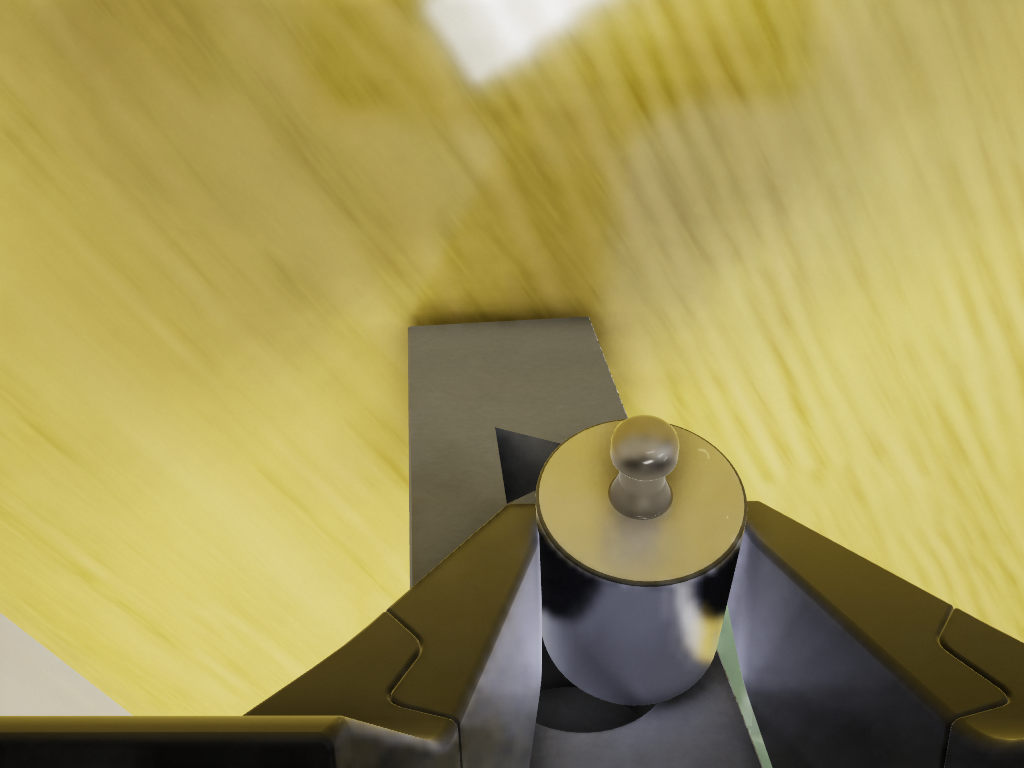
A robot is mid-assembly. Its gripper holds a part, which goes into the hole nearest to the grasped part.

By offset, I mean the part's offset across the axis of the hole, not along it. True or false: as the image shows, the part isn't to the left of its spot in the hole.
True
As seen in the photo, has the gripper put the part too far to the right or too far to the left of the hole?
It has put it too far to the right.
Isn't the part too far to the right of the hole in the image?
Yes
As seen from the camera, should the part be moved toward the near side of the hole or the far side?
near
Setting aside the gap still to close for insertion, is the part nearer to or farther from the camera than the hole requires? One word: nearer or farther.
farther
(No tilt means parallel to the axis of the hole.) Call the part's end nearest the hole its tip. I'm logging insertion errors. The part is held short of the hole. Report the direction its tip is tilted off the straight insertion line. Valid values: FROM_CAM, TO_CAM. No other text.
FROM_CAM
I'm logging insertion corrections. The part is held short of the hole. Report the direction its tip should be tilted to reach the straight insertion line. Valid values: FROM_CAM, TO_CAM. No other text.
TO_CAM
